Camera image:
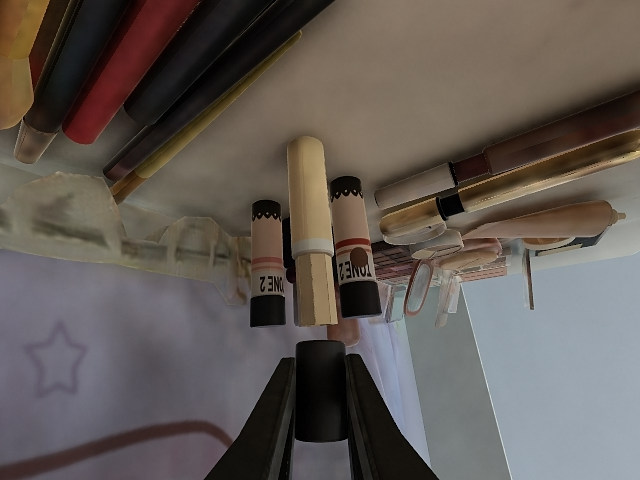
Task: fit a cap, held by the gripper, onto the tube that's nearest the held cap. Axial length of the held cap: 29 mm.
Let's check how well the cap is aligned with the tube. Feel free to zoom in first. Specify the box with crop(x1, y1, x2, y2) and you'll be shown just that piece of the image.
crop(220, 300, 400, 480)
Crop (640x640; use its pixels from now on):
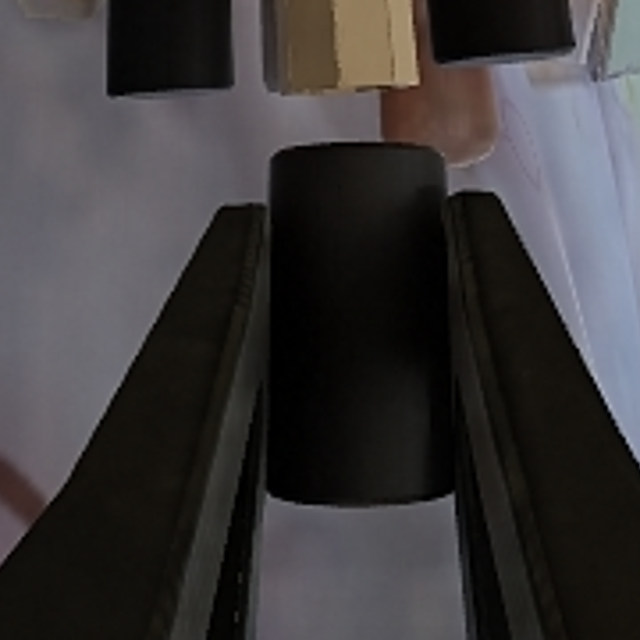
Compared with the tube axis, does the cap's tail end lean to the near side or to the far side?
Near side
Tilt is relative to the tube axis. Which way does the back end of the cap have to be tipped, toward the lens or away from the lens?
Away from the lens
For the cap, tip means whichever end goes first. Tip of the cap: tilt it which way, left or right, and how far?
3.8° to the left
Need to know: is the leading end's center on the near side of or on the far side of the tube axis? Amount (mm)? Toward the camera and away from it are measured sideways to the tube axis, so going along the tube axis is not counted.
Can't tell exactly from this view: probably between 19.0 mm to the near side and 12.0 mm to the far side. A closer look or another angle would help.
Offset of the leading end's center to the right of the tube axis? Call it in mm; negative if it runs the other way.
0.3
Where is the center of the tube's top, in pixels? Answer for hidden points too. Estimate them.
[349, 90]
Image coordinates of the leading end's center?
[357, 152]
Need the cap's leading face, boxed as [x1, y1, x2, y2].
[269, 140, 445, 163]
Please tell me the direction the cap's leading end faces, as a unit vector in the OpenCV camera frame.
[-0.01, -0.89, 0.46]
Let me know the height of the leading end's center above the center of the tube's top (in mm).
6.1 mm
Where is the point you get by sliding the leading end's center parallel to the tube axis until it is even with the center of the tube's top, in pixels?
[352, 92]
